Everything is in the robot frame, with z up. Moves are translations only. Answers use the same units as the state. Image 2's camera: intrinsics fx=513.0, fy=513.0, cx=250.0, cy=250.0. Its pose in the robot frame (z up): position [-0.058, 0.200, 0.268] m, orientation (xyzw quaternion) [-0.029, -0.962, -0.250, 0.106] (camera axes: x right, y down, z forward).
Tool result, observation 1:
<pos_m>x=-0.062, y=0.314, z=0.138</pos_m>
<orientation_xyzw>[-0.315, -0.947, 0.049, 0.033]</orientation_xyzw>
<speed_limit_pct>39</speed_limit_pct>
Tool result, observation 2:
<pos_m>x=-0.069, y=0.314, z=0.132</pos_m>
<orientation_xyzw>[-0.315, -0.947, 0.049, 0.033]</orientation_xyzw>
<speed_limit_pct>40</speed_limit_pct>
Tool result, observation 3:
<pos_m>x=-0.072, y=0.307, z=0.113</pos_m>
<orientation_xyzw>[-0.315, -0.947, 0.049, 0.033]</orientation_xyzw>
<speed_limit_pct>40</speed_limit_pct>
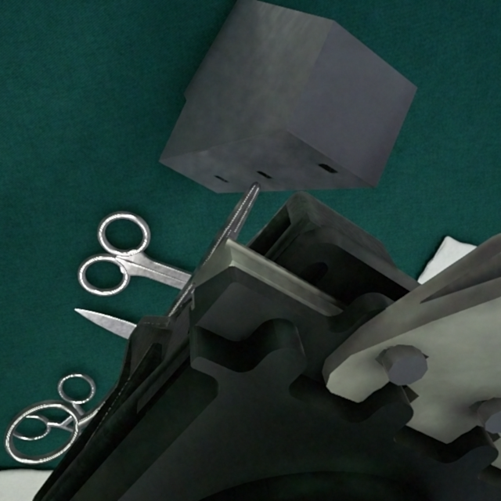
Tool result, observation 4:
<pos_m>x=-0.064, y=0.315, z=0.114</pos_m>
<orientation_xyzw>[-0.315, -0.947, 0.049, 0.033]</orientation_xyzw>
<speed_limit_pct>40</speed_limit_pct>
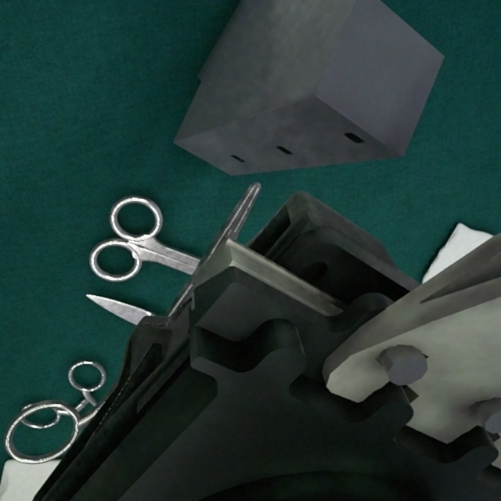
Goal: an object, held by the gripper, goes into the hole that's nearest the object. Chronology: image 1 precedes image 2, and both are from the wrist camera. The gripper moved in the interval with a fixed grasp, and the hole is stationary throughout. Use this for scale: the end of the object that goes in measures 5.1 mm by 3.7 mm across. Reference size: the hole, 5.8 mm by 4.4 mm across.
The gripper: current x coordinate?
-0.064 m
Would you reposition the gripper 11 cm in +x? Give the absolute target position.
x=0.046, y=0.315, z=0.114
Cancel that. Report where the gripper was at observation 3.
x=-0.072, y=0.307, z=0.113
